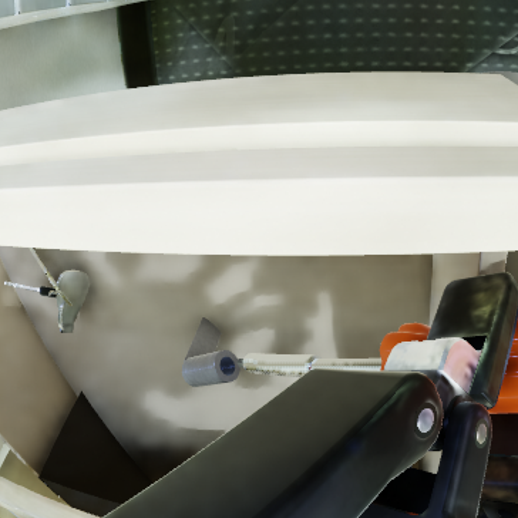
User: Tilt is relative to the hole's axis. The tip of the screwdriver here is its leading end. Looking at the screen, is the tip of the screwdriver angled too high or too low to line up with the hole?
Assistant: Too high

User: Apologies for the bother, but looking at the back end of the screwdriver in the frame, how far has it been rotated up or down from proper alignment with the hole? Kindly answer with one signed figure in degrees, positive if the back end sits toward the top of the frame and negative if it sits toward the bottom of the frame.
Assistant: -8.3°

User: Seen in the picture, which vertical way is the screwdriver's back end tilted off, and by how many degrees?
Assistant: Down, 8.3°

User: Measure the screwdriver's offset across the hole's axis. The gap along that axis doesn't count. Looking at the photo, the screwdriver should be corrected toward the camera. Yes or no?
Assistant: No

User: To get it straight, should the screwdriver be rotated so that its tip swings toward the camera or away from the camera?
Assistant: Toward the camera

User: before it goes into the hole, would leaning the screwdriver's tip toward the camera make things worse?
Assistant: no
